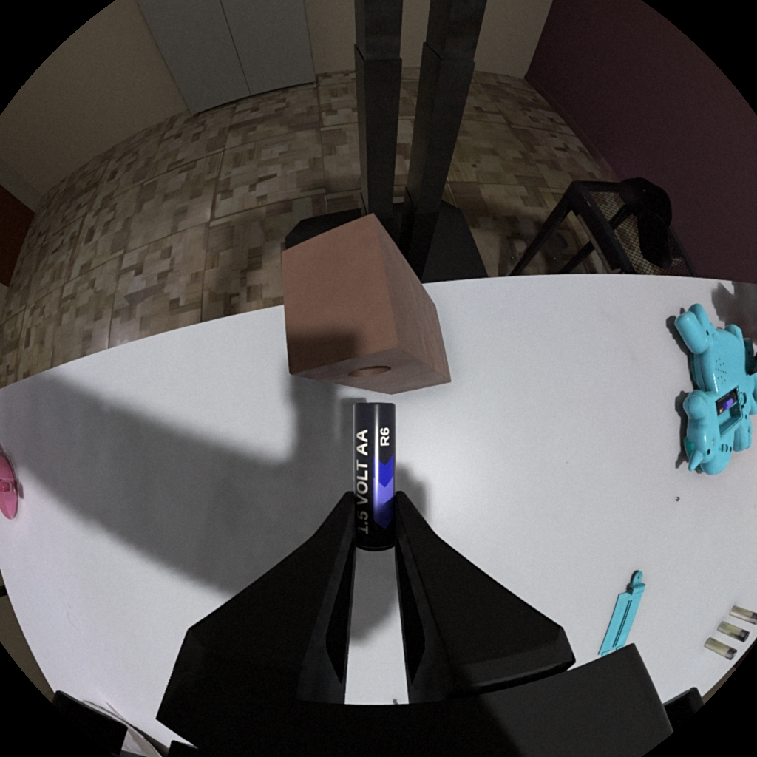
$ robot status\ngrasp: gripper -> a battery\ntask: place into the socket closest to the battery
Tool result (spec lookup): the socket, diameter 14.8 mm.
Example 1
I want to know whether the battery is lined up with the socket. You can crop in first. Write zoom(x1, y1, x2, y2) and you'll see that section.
zoom(260, 300, 510, 550)
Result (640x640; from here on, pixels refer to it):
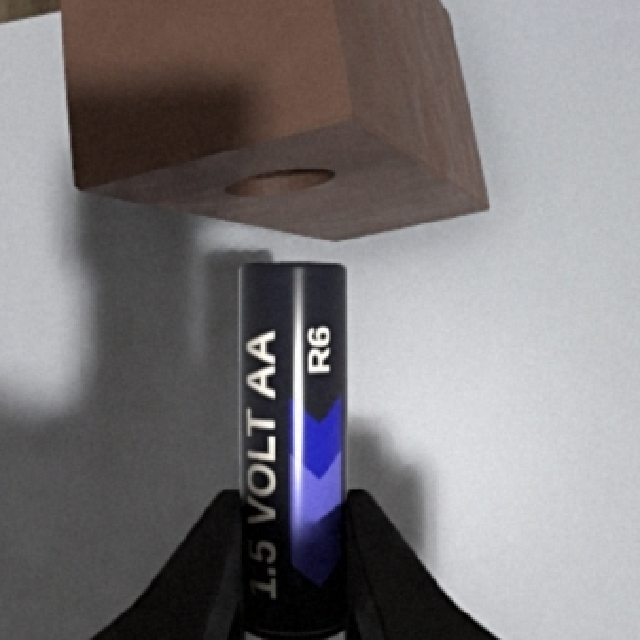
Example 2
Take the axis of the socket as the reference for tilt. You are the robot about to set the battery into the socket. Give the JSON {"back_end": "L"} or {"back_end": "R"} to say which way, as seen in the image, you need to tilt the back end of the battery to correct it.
{"back_end": "R"}
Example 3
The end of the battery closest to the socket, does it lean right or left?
It leans right.
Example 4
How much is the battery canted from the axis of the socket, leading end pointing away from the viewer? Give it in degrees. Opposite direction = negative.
-2
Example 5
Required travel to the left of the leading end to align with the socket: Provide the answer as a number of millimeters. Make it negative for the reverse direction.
+0.1
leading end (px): [292, 263]
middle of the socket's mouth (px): [280, 183]
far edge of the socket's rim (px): [281, 193]
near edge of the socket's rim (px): [278, 170]
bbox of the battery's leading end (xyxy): [238, 260, 346, 266]
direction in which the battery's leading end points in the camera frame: [0.00, -0.99, 0.14]
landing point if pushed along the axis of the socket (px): [280, 183]
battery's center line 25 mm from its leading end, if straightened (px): [322, 453]
